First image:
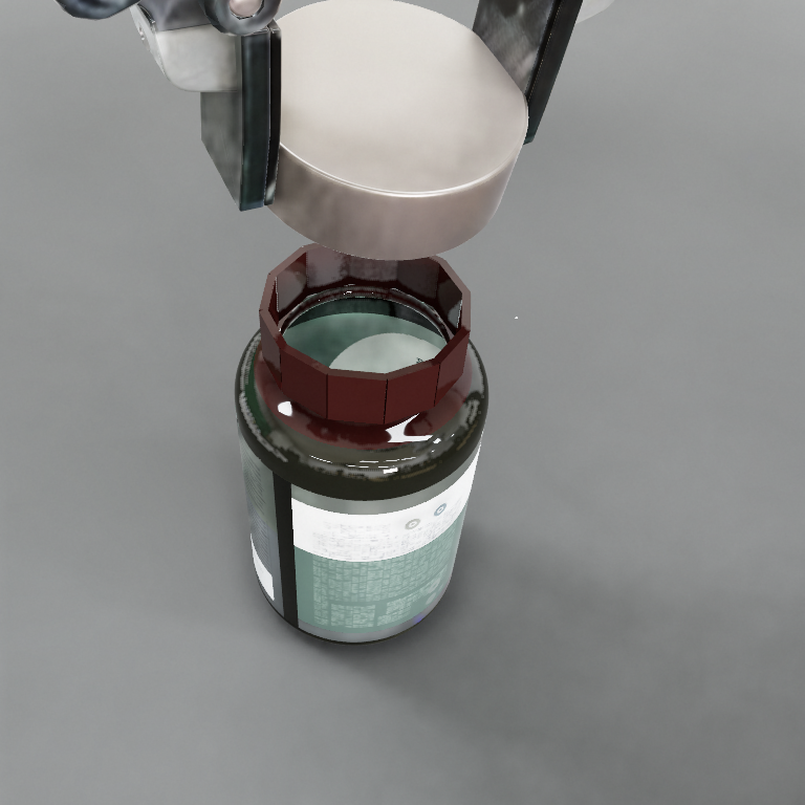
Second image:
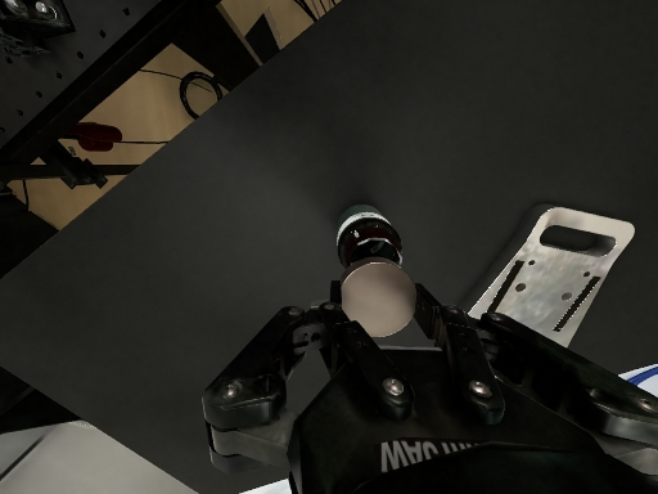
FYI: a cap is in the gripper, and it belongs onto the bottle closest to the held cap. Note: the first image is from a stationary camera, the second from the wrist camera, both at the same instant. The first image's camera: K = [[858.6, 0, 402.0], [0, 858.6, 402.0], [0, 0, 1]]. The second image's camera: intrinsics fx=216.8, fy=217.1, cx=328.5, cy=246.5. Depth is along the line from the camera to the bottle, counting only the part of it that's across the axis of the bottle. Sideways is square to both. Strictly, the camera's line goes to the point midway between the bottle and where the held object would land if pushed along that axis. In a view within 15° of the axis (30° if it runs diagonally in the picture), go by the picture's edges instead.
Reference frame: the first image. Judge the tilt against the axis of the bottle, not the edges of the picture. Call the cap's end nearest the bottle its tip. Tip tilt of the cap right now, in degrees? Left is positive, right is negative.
+6°

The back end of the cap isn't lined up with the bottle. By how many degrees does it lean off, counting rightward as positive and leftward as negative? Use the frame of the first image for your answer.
+6°

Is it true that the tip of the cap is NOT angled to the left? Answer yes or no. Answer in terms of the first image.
no

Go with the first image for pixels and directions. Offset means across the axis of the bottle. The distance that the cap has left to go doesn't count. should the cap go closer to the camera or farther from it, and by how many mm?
closer to the camera, 10.8 mm

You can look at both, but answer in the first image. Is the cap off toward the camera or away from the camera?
away from the camera

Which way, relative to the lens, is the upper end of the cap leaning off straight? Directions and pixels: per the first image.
Toward the lens

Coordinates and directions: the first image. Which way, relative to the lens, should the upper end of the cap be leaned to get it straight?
Away from the lens

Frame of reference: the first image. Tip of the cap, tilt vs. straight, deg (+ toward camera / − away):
-10°
